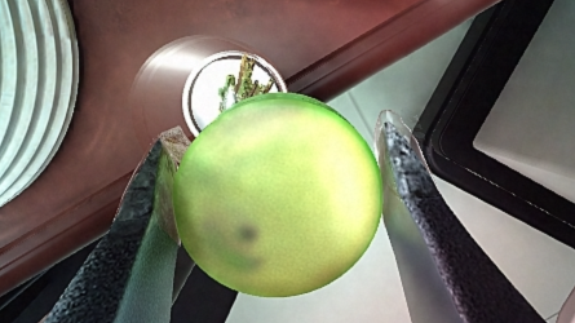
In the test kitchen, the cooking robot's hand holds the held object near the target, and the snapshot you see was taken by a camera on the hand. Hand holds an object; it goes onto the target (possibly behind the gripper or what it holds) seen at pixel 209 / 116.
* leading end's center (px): [281, 183]
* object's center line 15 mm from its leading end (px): [282, 202]
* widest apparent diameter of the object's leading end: 182 px
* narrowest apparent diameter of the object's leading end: 172 px
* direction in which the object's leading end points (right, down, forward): [-0.12, -0.26, 0.96]
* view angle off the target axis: 10°

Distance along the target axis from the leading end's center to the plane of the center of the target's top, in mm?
Hard to tell when looking along the axis: about 6 to 19 mm. A side view would help.
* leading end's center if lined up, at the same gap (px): [203, 119]
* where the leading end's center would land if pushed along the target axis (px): [280, 175]
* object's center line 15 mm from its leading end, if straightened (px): [282, 198]

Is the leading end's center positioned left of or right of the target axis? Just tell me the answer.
right

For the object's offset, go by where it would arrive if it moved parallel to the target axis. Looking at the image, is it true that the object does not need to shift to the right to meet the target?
Yes

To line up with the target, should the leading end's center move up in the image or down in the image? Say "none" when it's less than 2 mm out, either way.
up

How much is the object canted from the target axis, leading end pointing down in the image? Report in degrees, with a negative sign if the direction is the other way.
-4
